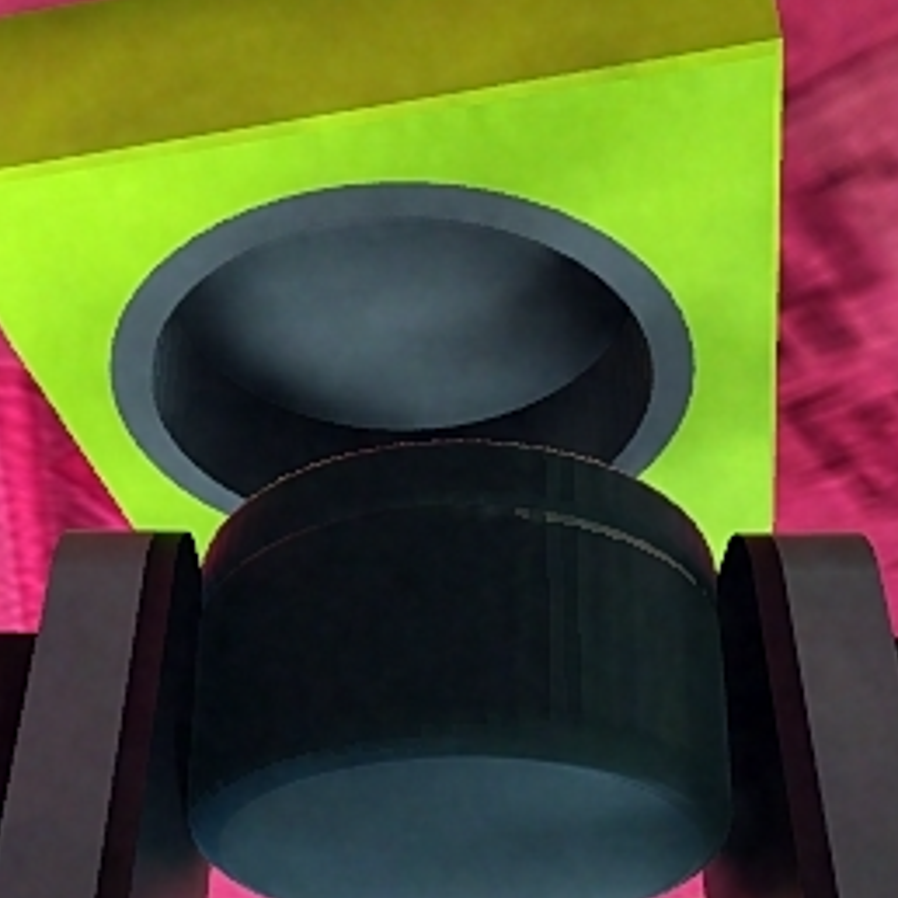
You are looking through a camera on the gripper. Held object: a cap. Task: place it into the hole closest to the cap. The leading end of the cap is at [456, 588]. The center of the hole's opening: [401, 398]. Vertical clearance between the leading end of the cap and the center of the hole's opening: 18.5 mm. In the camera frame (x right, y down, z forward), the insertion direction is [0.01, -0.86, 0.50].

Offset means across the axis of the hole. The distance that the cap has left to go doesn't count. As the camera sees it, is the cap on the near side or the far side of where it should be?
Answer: the near side

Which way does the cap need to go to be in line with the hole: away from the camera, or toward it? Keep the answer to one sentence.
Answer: It needs to go away from the camera.

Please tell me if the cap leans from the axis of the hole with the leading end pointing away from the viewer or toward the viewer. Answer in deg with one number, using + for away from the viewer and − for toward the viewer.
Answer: 0

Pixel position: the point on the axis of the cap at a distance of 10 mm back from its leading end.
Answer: [457, 733]

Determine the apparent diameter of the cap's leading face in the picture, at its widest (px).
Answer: 512

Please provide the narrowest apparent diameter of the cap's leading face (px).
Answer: 267

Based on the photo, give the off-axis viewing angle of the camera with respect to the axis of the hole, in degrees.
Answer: 52

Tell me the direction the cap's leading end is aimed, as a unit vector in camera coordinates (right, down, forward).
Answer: [0.02, -0.86, 0.50]

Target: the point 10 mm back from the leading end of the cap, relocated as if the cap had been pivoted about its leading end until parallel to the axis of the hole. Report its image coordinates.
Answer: [459, 733]

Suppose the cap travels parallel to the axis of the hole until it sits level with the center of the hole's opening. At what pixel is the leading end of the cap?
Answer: [451, 357]

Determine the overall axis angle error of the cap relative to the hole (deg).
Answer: 1
